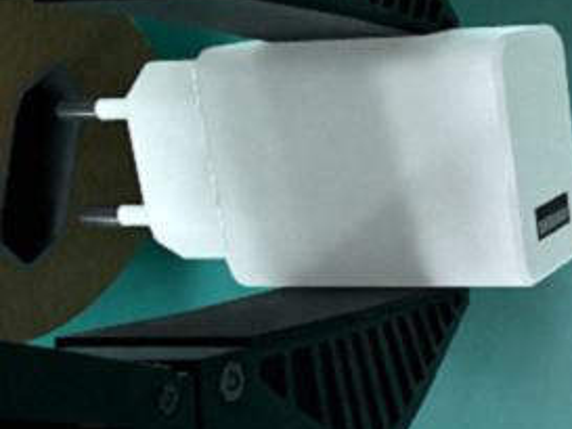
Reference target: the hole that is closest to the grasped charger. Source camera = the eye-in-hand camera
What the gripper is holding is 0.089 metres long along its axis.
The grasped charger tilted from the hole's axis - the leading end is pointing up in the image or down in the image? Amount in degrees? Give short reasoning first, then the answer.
Leading end at [70, 163]
50 mm back along its center line: [326, 158]
If it were straight, that would be at [328, 229]
The difference has a component of 67.8 px up in the image
At about 6.01 px/mm, that's 67.8 / 6.01 = 11.3 mm
Its tail end leans asin(11.3 / 50) = 13° that way, so its leading end points down in the image
So: down, 13 degrees

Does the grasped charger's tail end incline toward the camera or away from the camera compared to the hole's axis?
toward

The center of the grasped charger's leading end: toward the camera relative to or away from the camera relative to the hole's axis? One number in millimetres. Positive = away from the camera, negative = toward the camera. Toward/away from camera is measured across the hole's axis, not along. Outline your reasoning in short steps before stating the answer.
Leading end at [70, 163], hole at [41, 168]
Gap along the axis ≈ 5.4 mm
Pushed straight in, it lands at [43, 156]
Its miss has a component of 1.9 px toward the camera
Scale that way ≈ 4.35 px/mm
Offset = 1.9 / 4.35 = 0.4 mm
So: -0.4
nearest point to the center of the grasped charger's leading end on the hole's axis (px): [68, 174]
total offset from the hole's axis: 2.0 mm
